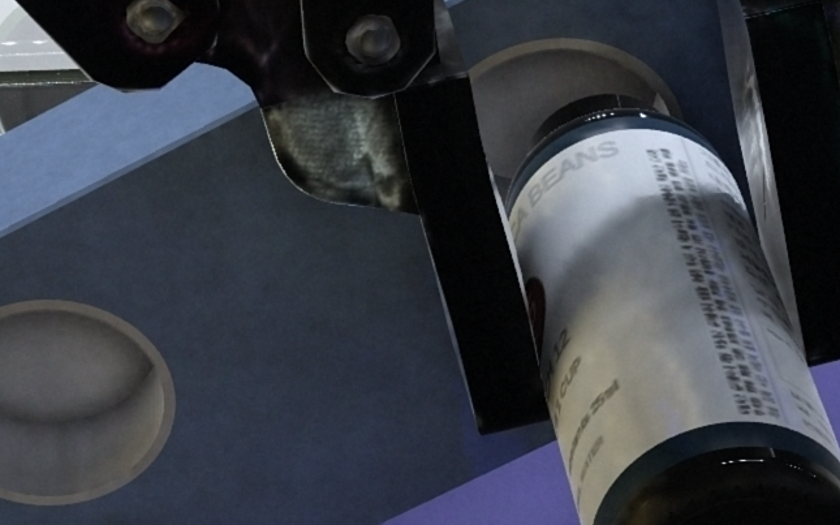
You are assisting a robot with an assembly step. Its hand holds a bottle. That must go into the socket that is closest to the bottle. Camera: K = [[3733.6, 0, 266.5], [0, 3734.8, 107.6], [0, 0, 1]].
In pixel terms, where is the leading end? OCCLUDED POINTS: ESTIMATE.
(601, 161)

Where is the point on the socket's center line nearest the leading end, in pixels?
(557, 166)

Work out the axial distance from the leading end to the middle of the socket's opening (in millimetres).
2.8

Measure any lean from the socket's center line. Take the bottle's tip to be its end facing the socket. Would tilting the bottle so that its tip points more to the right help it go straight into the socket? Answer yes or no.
yes

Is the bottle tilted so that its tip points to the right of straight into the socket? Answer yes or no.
no

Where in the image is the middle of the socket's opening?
(554, 151)

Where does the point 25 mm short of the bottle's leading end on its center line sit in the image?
(645, 294)

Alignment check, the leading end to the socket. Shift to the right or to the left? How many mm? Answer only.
4.5 mm left

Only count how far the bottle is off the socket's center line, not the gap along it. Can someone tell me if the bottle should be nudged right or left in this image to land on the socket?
It should be nudged left.

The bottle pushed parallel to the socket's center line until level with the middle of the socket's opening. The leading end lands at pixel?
(598, 146)

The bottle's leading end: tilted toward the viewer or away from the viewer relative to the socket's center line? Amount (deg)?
1° away

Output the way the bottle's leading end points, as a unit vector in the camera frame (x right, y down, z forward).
[-0.09, -0.50, 0.86]

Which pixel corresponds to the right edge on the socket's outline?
(673, 129)

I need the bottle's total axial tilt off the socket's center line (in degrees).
4
